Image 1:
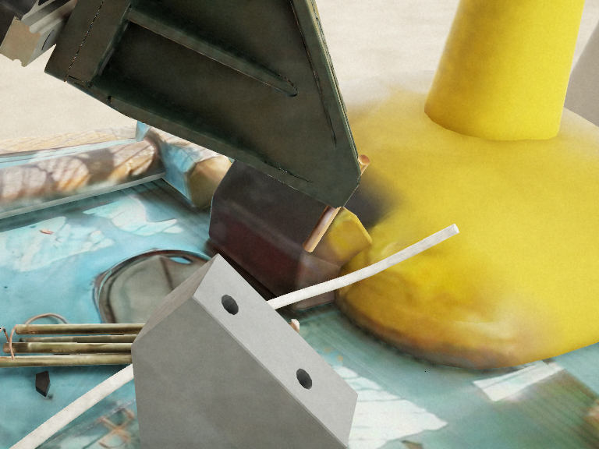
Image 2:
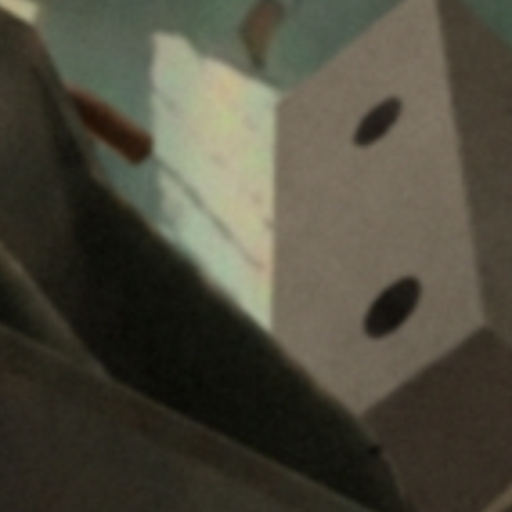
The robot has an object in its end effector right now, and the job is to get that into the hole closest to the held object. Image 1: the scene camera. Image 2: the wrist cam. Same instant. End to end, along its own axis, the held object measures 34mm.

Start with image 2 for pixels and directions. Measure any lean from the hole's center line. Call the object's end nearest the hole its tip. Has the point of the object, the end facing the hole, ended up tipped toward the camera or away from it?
Away from it

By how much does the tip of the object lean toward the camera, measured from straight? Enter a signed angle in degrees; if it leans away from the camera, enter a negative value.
-14°

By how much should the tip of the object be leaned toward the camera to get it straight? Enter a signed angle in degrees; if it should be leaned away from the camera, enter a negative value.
14°

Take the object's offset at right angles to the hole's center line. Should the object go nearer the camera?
Yes

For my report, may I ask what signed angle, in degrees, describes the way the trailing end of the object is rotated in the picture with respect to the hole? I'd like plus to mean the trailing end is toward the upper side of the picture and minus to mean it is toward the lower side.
-10°

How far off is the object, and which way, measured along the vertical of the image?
5 mm toward the bottom

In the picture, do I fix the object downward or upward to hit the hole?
Fix it upward in the picture.
